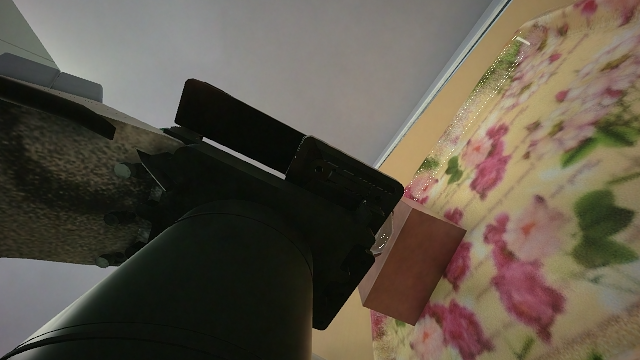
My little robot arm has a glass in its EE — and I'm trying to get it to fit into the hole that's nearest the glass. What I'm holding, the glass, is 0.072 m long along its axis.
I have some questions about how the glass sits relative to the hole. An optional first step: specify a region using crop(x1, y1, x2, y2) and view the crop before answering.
crop(310, 190, 430, 310)
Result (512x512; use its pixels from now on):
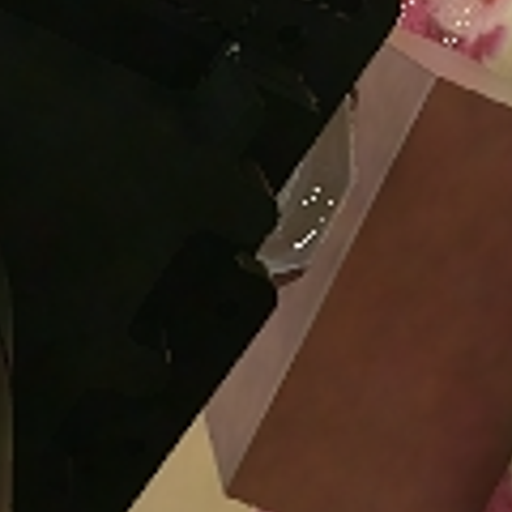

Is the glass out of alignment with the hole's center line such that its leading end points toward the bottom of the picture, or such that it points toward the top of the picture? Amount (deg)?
1 degree up

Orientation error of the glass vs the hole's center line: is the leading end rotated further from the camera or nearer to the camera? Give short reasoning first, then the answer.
If it were straight, the glass would be seen about 69° from end-on
It's seen about 53° from end-on
Its rear end leans 69 - 53 = 16° nearer to the camera, so its leading end points further from the camera
=> Further
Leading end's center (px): [278, 168]
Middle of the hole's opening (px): [290, 176]
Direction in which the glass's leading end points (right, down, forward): [0.87, 0.38, 0.33]
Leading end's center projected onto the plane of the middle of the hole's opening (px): [305, 179]
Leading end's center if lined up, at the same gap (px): [264, 166]
